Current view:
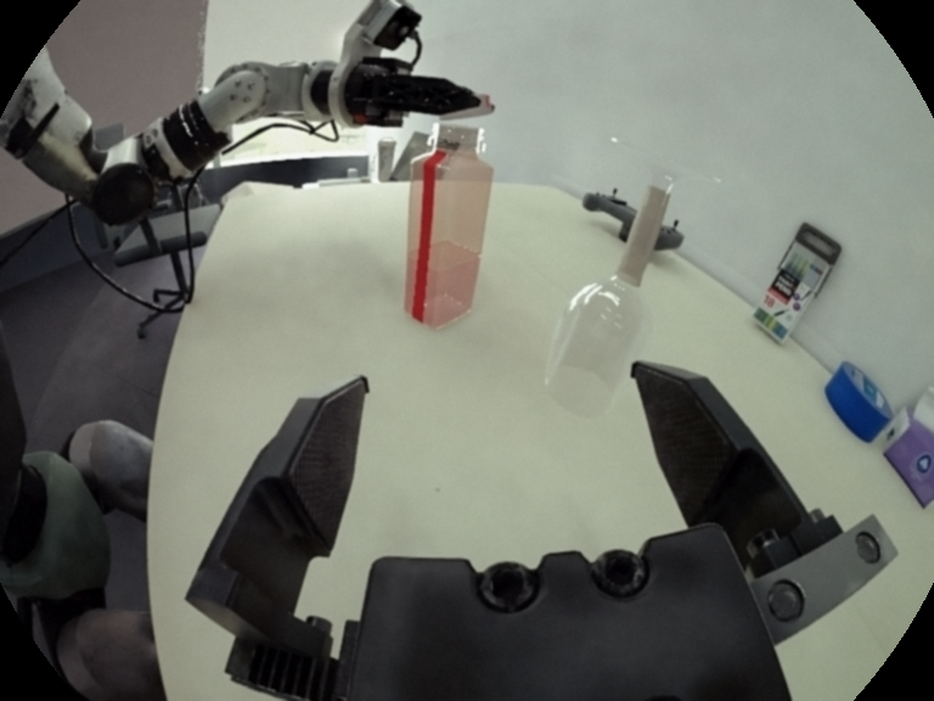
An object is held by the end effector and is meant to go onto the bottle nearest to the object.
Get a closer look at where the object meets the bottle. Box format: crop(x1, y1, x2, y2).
crop(400, 60, 530, 190)
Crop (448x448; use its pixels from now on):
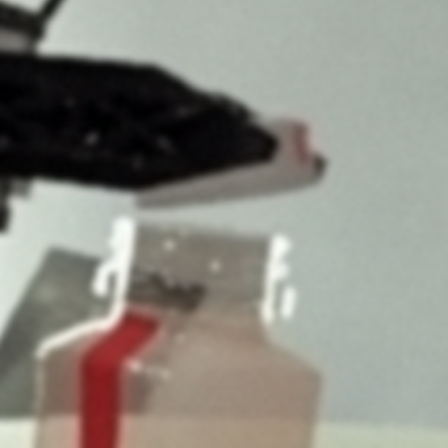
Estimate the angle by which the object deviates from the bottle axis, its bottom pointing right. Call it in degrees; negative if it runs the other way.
16
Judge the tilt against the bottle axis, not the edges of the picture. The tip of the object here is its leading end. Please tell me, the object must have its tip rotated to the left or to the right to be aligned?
To the left.
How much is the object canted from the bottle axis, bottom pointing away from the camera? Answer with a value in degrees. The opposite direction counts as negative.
-7
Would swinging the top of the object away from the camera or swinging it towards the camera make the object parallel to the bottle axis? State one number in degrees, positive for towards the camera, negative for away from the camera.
7
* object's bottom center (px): (226, 195)
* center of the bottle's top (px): (204, 228)
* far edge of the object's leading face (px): (227, 203)
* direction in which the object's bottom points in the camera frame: [0.14, 0.84, 0.52]
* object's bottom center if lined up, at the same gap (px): (209, 194)
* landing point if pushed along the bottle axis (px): (221, 228)
